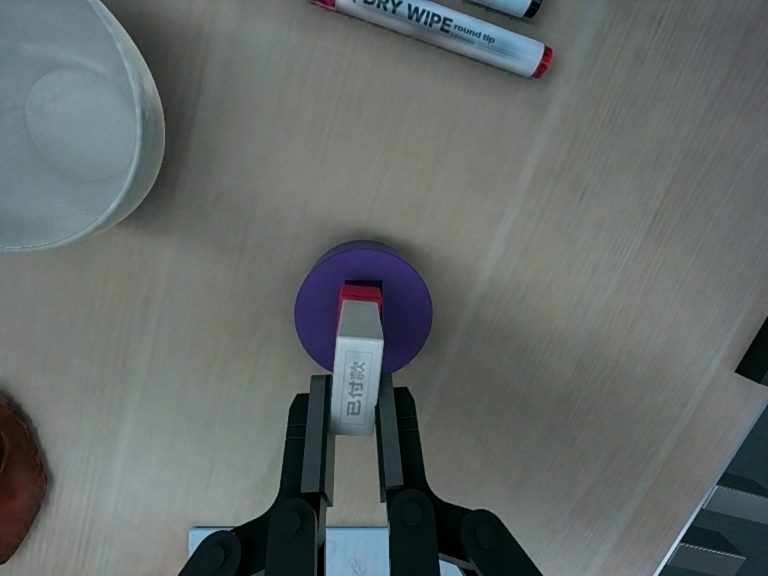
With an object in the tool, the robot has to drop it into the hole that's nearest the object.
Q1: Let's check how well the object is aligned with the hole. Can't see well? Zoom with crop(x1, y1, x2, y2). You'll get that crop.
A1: crop(260, 210, 480, 430)
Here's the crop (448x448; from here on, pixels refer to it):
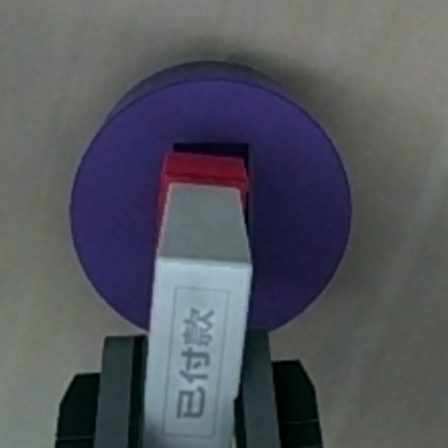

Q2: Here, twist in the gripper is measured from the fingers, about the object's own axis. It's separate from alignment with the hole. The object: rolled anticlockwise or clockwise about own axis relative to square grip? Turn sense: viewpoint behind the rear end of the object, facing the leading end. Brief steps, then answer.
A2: Across its leading end, its midline runs from (160, 226) to (235, 233)
Square in the fingers, that would run from (160, 232) to (235, 227)
So it's rolled about 8° clockwise
Answer: Clockwise

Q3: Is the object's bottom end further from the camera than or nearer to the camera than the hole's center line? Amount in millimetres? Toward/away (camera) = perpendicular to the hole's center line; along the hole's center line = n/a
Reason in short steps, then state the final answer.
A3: Leading end at (198, 229), hole at (212, 218)
Gap along the axis ≈ 13.9 mm
Pushed straight in, it lands at (197, 211)
Its miss has a component of 7.3 px nearer to the camera
Scale that way ≈ 3.62 px/mm
Offset = 7.3 / 3.62 = 2.0 mm
Answer: 2.0 mm nearer

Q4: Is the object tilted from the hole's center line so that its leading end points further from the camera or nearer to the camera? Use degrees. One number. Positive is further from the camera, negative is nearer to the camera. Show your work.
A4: If it were straight, the object would be seen about 20° from end-on
It's seen about 18° from end-on
Its rear end leans 20 - 18 = 2° nearer to the camera, so its leading end points further from the camera
Answer: 2

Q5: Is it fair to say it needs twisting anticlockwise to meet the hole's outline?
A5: Yes

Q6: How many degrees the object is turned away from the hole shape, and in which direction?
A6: 6° clockwise

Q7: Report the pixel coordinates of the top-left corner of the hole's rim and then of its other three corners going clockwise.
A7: (171, 143), (254, 142), (252, 289), (173, 291)

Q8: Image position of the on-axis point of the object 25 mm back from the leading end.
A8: (197, 267)

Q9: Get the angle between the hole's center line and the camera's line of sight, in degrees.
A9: 19

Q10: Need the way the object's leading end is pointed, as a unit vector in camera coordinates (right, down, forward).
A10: [-0.06, -0.22, 0.97]

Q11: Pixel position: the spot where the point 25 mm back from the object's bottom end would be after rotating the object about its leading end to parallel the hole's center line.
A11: (198, 270)
